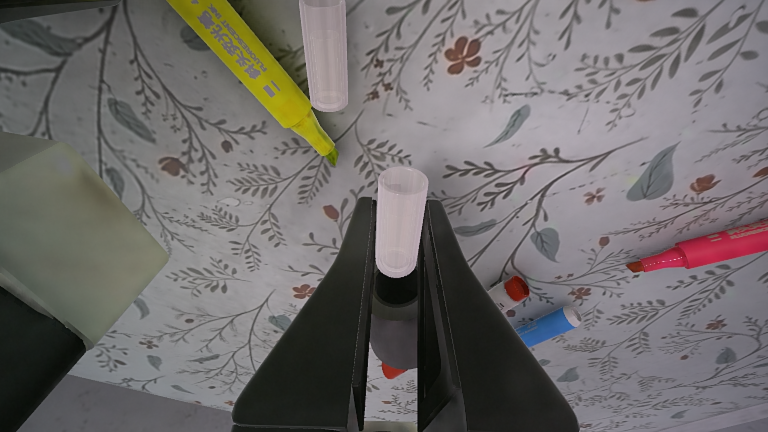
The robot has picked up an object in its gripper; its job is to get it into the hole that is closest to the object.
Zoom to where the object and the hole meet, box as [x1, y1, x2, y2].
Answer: [300, 150, 500, 350]
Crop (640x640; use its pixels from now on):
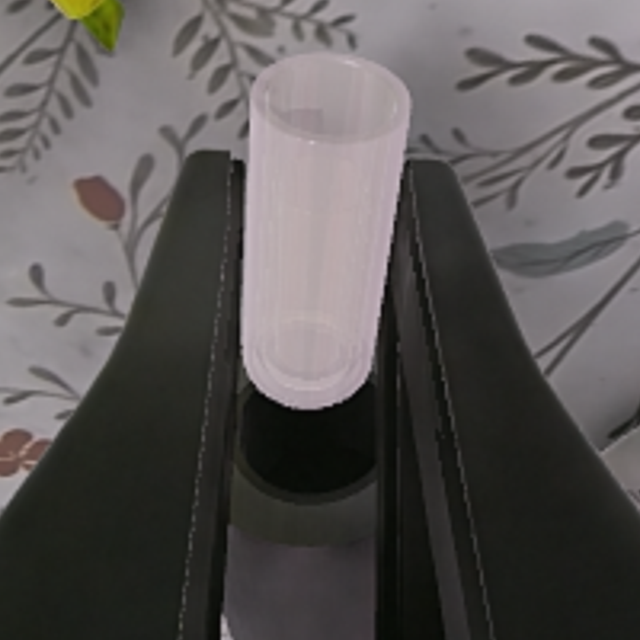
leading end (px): [306, 360]
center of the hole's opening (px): [314, 426]
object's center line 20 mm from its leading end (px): [318, 227]
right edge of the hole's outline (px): [392, 415]
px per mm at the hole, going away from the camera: 6.9
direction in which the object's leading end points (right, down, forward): [-0.04, 0.76, 0.65]
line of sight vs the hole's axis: 36 deg
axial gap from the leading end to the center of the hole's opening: 12.5 mm
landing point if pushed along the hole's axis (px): [315, 424]
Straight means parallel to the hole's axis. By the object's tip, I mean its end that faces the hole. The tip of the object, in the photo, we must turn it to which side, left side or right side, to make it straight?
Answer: right
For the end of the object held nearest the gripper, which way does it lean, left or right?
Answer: right
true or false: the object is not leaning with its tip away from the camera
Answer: true
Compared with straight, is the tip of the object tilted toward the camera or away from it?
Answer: The tip is tilted 4° toward the camera.
